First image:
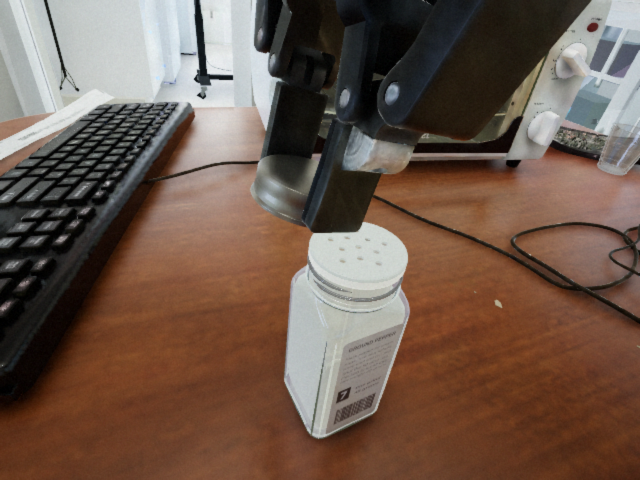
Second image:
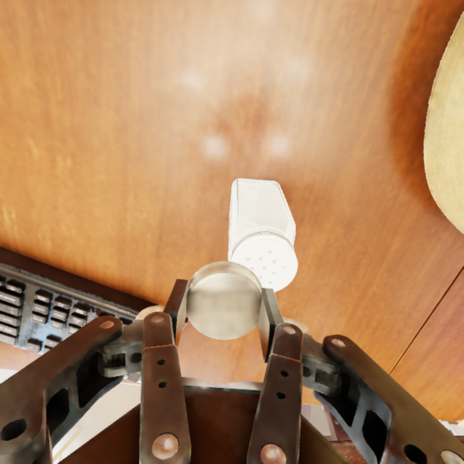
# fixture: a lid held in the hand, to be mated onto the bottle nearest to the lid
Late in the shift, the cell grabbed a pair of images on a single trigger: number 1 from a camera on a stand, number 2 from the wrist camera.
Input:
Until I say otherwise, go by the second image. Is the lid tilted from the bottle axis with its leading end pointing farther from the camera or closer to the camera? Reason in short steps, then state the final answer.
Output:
Leading end at [225, 296]
10 mm back along its center line: [224, 305]
If it were straight, that would be at [224, 308]
The difference has a component of 2.9 px closer to the camera
At about 1.37 px/mm, that's 2.9 / 1.37 = 2.1 mm
Its tail end leans asin(2.1 / 10) = 12° that way, so its leading end points farther from the camera
Answer: farther
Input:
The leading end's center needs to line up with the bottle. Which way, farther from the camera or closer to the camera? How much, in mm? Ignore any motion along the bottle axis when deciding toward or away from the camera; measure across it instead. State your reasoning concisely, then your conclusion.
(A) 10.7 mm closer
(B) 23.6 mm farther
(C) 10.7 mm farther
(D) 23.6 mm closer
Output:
The second image: leading end at [225, 296], bottle at [264, 268]
The first image: leading end at [304, 202], bottle at [358, 246]
Let g be the gap along the axis, d the offset away from the second image's camera, and s the offset to the right in the second image
s ≈ -24.0 mm
In the second image it looks 12.7 mm out along the axis: 0.59 g + 0.8 d + 0.09 s = 12.7
In the first image it looks 13.6 mm out along the axis: 0.81 g - 0.43 d - 0.4 s = 13.6
Solving: g = 10.6 mm, d = 10.7 mm
Answer: A
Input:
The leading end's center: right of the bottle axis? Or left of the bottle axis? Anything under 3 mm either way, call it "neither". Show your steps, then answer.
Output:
Leading end at [225, 296], bottle at [264, 268]
Gap along the axis ≈ 10.7 mm
Pushed straight on, it lands at [225, 284]
Its miss has a component of 39.6 px left
Scale that way ≈ 1.65 px/mm
Offset = 39.6 / 1.65 = 24.0 mm
Answer: left
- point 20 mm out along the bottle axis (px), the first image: [367, 203]
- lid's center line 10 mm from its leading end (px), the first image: [311, 179]
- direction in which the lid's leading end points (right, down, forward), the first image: [-0.28, 0.84, 0.47]
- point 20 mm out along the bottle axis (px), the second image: [267, 290]
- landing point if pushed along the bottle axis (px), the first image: [303, 223]
